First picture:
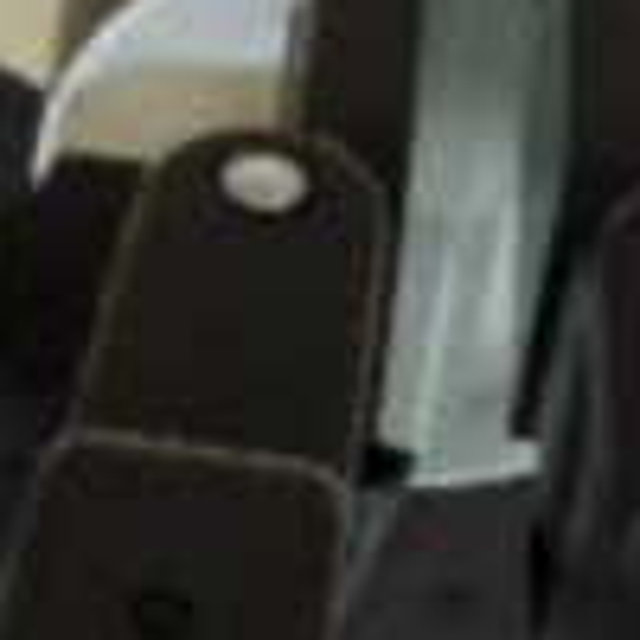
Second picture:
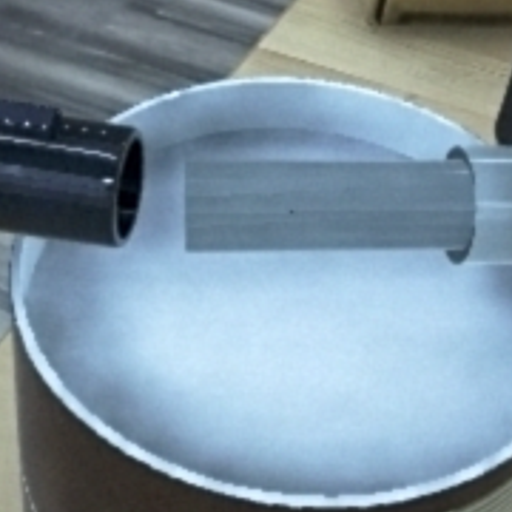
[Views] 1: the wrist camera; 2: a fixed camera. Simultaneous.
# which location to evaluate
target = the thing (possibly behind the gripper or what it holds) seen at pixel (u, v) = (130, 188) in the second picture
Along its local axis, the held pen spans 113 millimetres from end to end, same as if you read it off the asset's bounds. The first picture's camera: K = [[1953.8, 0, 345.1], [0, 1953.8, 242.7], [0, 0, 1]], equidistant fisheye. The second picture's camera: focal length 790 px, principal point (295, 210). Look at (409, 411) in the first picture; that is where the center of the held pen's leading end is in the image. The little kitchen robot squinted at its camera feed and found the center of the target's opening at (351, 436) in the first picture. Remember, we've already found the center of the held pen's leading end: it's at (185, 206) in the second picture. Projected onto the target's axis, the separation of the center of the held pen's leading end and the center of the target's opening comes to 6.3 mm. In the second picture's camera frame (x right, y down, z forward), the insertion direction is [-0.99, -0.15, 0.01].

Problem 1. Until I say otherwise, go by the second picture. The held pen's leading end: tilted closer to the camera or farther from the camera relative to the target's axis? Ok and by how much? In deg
closer, 8 deg

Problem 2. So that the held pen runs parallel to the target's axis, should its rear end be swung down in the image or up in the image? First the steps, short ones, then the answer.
Leading end at (185, 206)
20 mm back along its center line: (390, 205)
If it were straight, that would be at (393, 237)
The difference has a component of 31.6 px up in the image
At about 10.31 px/mm, that's 31.6 / 10.31 = 3.1 mm
Its rear end leans asin(3.1 / 20) = 9° that way, so its leading end points down in the image
So: down

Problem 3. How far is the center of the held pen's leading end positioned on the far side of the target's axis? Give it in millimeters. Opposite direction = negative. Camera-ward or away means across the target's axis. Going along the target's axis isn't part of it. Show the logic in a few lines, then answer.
The second picture: leading end at (185, 206), target at (130, 188)
The first picture: leading end at (409, 411), target at (351, 436)
Let g be the gap along the axis, d the offset away from the second picture's camera, and s the offset downward in the second picture
s ≈ 1.0 mm
In the second picture it looks 5.4 mm out along the axis: 0.98 g + 0.22 d = 5.4
In the first picture it looks 3.6 mm across the axis (right is positive): -0.86 d + 0.51 s = 3.6
Solving: g = 6.3 mm, d = -3.6 mm
So: -3.6
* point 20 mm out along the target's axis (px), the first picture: (427, 271)
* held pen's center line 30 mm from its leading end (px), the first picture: (458, 129)
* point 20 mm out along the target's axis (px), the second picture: (327, 217)
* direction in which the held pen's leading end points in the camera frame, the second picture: [-0.99, 0.01, -0.12]
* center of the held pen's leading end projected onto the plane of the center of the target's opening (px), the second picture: (120, 196)
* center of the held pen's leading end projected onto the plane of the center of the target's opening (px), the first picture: (386, 460)

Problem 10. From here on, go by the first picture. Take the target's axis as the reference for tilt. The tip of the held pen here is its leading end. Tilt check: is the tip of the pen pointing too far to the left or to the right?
right

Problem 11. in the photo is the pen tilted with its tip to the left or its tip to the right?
right
